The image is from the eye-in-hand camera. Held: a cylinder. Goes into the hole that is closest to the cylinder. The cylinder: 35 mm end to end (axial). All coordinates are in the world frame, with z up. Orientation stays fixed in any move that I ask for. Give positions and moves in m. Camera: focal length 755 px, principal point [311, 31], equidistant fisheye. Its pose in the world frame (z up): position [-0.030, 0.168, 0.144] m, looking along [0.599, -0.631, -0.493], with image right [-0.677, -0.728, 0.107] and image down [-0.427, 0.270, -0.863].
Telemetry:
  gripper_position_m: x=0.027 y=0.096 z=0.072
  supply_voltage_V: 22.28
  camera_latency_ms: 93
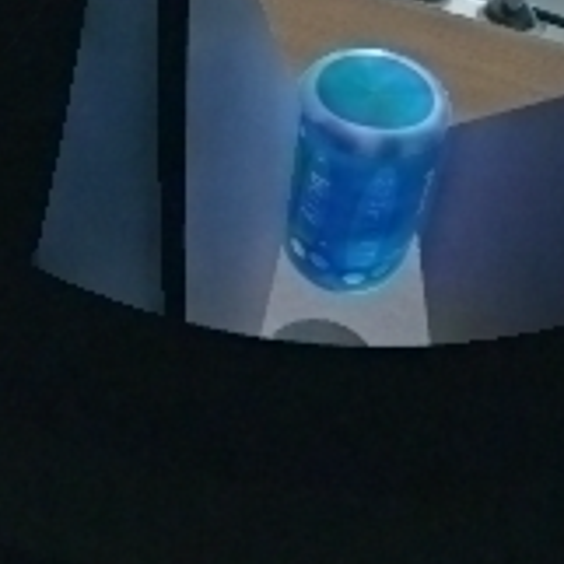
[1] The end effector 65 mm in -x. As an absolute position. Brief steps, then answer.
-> Now at x=0.027 y=0.096 z=0.072
Move by x=-0.065 y=0.000 z=0.000
x: 0.027 - 0.065 = -0.038
y: 0.096 + 0.000 = 0.096
z: 0.072 + 0.000 = 0.072
=> x=-0.038 y=0.096 z=0.072
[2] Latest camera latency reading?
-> 93 ms
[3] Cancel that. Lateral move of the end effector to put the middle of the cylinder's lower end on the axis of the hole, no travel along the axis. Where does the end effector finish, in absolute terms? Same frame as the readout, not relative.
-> x=0.027 y=0.096 z=0.072
